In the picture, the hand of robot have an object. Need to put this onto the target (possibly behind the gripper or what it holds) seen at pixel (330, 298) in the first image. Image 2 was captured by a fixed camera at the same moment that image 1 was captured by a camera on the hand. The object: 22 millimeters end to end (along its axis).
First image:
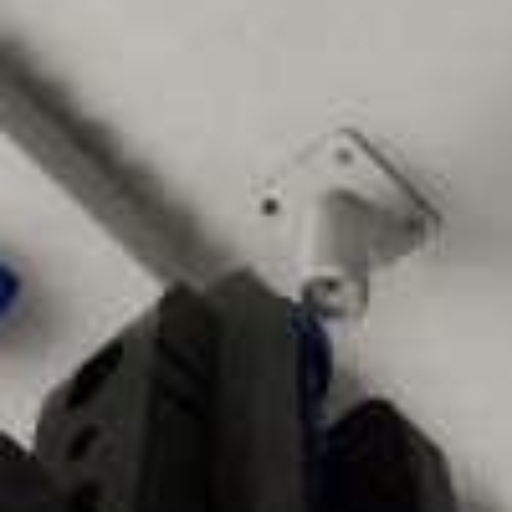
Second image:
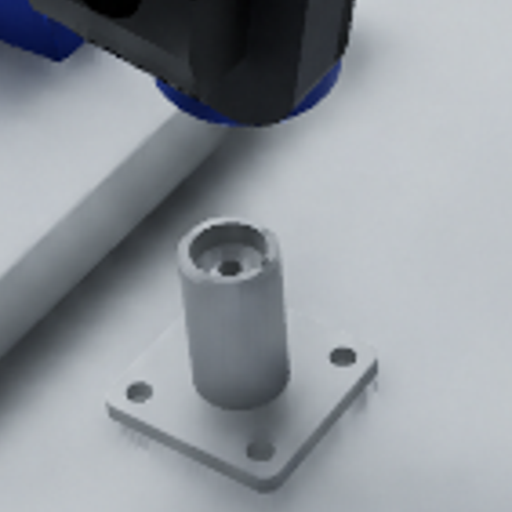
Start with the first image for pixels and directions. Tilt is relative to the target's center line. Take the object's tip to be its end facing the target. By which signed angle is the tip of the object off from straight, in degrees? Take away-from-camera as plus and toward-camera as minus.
+3°

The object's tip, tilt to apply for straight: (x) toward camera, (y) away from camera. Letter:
x

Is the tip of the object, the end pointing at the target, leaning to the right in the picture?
No

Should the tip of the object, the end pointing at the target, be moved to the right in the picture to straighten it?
Yes

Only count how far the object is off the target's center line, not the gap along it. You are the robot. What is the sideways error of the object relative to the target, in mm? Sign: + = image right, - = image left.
-6 mm

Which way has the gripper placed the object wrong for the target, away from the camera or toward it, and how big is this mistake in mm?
Toward the camera, 3 mm.

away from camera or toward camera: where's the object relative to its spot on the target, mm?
toward camera, 3 mm
